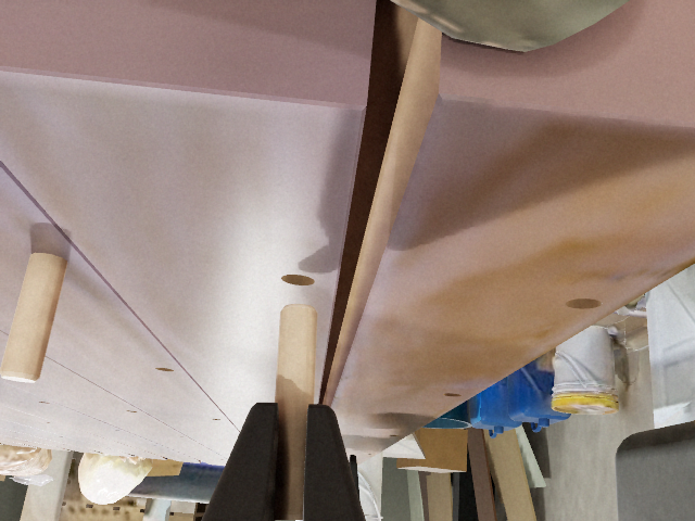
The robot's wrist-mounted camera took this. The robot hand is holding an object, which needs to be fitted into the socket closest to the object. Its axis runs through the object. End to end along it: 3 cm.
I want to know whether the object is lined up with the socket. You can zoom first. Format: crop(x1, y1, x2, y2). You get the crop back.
crop(130, 161, 490, 521)
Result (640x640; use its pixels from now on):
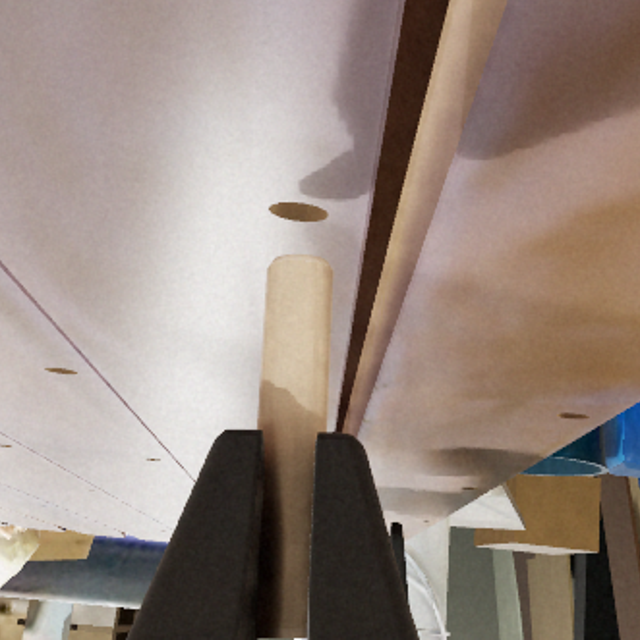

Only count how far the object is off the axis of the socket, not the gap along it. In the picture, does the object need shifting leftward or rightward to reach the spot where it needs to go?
It needs shifting leftward.

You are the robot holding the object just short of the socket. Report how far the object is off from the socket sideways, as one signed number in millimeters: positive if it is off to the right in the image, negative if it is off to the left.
+1 mm

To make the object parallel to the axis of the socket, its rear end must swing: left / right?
left

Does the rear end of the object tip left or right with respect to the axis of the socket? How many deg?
3.6° right

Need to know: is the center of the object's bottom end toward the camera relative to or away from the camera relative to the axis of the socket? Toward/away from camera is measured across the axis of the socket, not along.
toward

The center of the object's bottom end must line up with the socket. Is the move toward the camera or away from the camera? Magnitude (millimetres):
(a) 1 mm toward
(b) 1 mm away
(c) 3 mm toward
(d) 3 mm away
d

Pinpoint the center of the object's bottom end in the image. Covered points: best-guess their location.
(300, 262)

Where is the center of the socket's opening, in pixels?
(298, 212)

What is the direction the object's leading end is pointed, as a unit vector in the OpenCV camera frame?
[0.02, -0.93, 0.36]

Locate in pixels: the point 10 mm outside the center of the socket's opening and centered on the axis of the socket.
(285, 321)

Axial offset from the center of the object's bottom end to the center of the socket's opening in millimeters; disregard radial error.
5 mm

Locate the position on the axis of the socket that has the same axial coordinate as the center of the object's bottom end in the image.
(291, 270)

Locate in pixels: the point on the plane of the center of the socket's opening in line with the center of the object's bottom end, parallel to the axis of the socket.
(307, 202)
